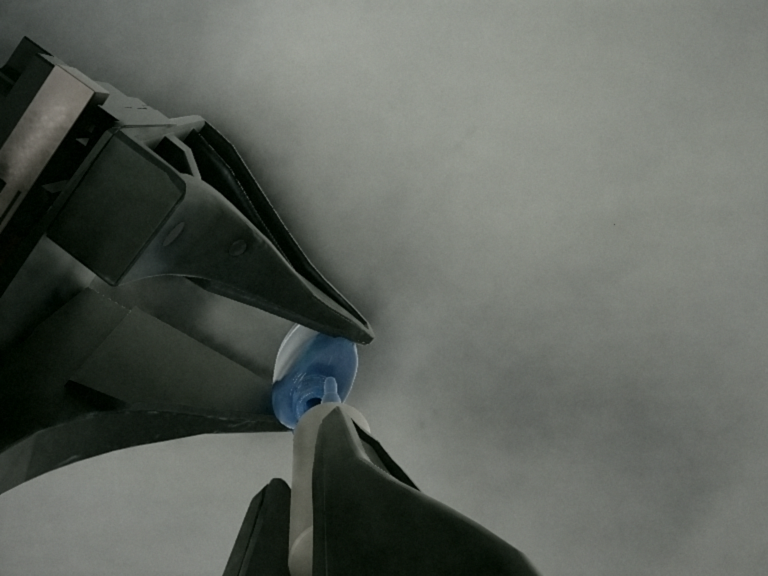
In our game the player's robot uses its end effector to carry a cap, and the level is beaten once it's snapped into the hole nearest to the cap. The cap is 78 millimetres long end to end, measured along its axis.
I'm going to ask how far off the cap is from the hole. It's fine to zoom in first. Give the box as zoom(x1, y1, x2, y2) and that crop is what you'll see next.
zoom(260, 320, 390, 450)
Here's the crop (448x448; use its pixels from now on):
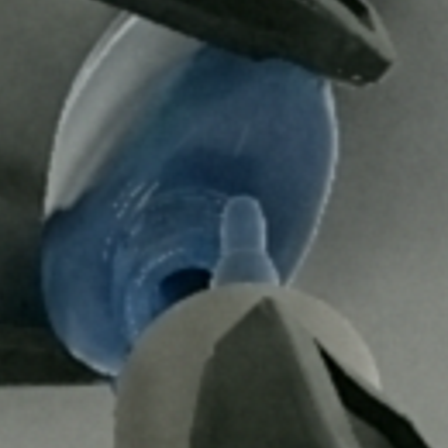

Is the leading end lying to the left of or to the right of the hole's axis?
Right

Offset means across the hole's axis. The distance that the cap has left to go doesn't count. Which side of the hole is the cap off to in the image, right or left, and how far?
Right, 4.1 mm

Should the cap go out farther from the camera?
Yes

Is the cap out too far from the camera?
No
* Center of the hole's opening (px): (192, 306)
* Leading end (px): (242, 205)
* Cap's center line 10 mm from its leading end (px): (243, 255)
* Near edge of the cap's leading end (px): (241, 188)
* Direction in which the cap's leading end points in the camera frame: [-0.09, -0.23, 0.97]
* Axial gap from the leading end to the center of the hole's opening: 2.1 mm
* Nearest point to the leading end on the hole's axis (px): (192, 317)
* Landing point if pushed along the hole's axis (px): (241, 195)
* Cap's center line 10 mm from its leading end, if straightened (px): (245, 255)
